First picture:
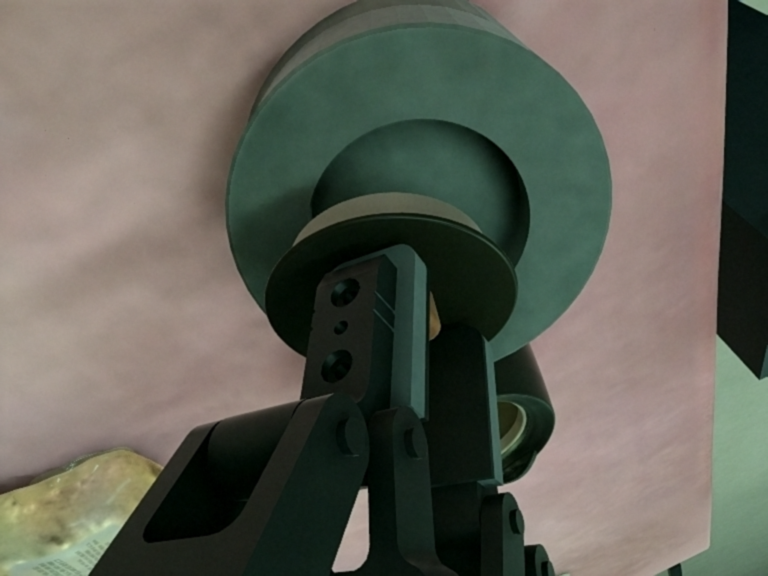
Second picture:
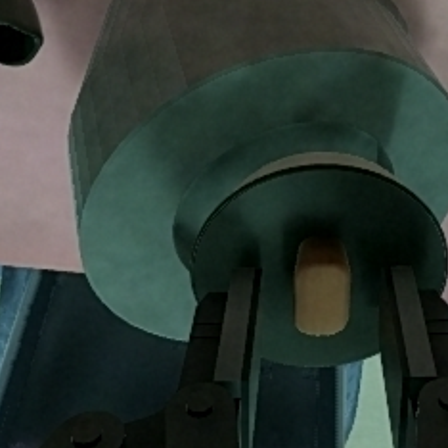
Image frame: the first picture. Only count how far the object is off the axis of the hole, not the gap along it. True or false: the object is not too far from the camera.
False
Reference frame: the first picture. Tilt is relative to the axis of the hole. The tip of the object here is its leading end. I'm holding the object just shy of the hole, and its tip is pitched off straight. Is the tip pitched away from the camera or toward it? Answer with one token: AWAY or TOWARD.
TOWARD
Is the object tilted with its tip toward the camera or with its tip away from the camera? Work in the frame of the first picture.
It's tilted 19° with its tip toward the camera.
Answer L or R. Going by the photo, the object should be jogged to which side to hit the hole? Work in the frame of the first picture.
R
